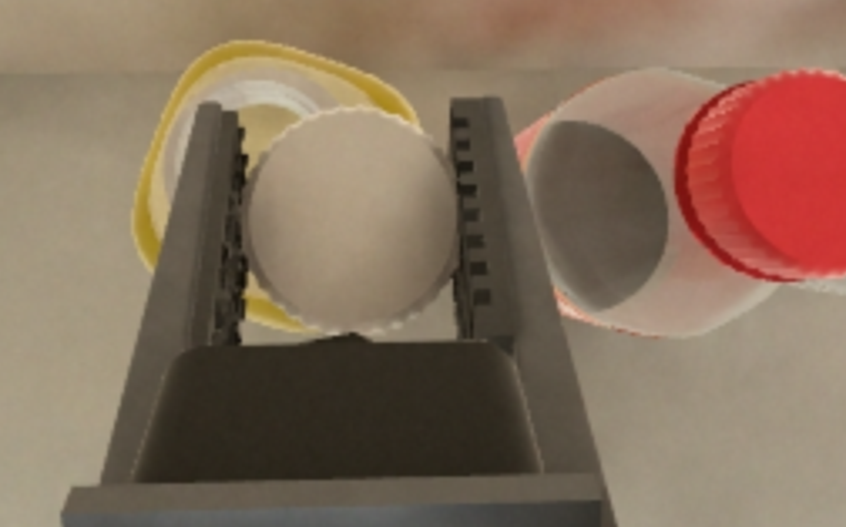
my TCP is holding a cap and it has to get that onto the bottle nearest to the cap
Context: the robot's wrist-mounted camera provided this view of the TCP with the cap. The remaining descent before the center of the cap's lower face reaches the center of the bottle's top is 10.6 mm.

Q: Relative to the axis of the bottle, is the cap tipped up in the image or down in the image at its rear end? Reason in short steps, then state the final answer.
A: Leading end at (353, 228)
10 mm back along its center line: (353, 220)
If it were straight, that would be at (353, 226)
The difference has a component of 6.6 px up in the image
At about 7.51 px/mm, that's 6.6 / 7.51 = 0.9 mm
Its rear end leans asin(0.9 / 10) = 5° that way, so its leading end points down in the image
=> up

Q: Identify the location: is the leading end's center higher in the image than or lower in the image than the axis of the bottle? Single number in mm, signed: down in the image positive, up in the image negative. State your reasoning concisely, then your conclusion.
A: Leading end at (353, 228), bottle at (255, 158)
Gap along the axis ≈ 10.6 mm
Pushed straight on, it lands at (353, 230)
Its miss has a component of 71.5 px down in the image
Scale that way ≈ 6.47 px/mm
Offset = 71.5 / 6.47 = 11.1 mm
=> 11.1
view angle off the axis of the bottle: 8°
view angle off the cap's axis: 7°
